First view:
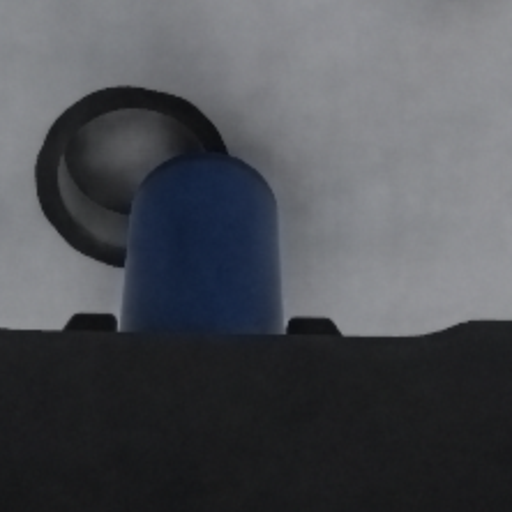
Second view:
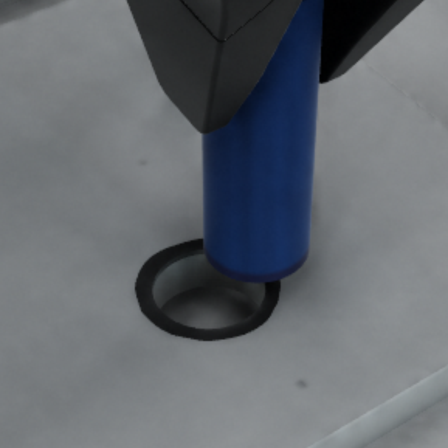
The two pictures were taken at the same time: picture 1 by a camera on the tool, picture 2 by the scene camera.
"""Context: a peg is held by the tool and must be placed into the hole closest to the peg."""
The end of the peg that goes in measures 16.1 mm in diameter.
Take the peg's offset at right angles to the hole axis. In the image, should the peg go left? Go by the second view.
Yes
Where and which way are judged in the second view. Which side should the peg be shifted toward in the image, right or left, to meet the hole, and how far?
Left, 7 mm
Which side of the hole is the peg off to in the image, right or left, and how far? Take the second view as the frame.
Right, 7 mm
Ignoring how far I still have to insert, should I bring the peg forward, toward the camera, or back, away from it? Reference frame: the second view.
I should bring it forward.
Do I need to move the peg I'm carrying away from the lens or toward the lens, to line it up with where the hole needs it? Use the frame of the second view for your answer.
I need to move it toward the lens.
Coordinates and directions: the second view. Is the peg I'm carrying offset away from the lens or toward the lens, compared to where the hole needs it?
It's offset away from the lens.
